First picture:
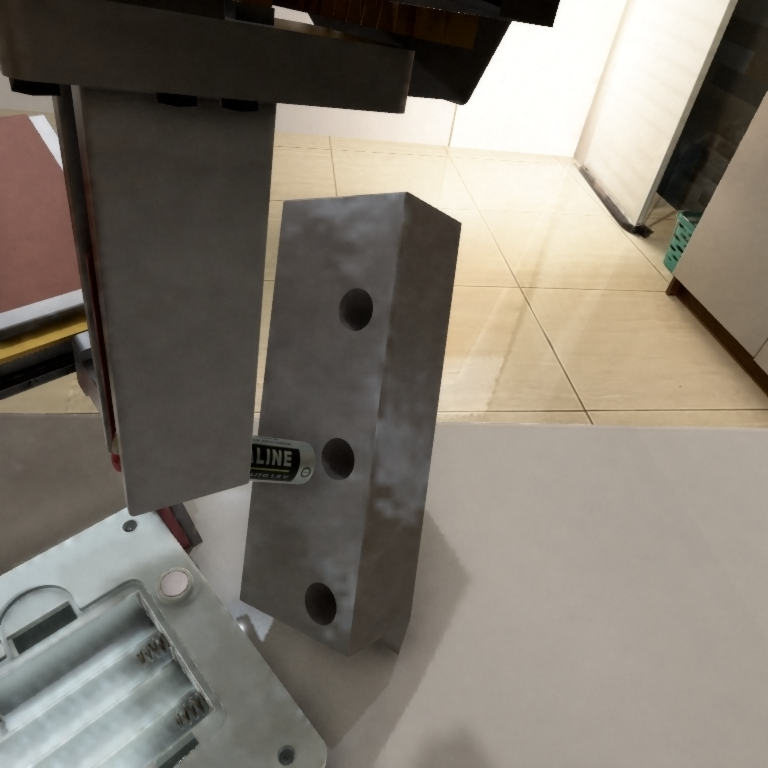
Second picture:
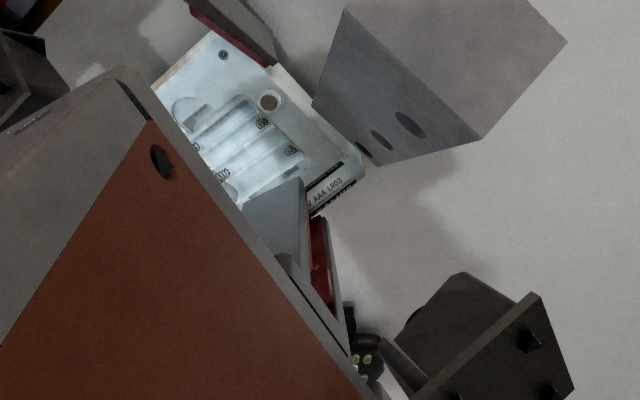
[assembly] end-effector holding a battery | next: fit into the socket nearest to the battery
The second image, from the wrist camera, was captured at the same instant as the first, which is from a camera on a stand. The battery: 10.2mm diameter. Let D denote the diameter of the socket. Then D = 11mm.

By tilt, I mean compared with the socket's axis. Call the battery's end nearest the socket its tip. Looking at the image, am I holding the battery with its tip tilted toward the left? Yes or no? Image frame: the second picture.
No

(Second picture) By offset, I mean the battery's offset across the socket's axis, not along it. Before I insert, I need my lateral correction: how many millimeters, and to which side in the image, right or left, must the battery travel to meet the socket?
0.7 mm, right

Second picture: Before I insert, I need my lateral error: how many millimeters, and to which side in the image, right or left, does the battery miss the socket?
0.7 mm, left

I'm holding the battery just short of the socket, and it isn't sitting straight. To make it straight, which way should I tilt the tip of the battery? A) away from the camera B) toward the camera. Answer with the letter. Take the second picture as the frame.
B

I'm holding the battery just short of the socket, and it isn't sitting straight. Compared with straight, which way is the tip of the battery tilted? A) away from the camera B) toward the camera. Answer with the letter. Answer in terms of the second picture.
A

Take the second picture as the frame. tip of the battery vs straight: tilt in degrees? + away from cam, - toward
+8.8°
